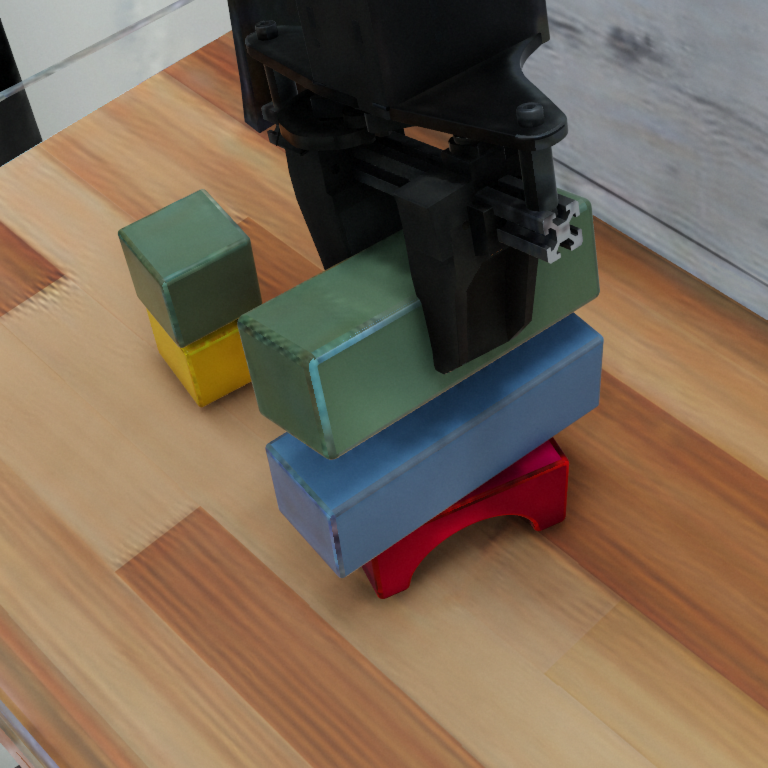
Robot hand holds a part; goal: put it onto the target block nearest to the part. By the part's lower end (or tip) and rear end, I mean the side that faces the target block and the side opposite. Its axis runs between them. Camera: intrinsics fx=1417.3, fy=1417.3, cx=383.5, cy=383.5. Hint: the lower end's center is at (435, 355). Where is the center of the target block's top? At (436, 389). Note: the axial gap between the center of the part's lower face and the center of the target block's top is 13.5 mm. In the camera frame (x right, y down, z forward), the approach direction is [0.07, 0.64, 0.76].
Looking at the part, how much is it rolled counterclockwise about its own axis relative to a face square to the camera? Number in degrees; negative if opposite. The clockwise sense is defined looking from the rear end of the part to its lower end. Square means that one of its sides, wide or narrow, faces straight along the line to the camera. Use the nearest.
34
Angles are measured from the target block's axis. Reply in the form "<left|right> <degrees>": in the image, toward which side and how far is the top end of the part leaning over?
left 5
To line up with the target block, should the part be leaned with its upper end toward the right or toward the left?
Its upper end should be leaned toward the right.
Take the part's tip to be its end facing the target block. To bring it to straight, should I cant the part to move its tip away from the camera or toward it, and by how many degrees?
Tip away from the camera, 15°
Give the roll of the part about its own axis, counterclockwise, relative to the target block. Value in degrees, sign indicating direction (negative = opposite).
2
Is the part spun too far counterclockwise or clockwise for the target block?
Counterclockwise
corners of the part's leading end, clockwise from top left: (258, 416), (522, 262), (603, 297), (331, 466)
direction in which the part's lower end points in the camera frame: [0.17, 0.81, 0.56]
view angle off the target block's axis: 40°
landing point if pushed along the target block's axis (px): (437, 390)
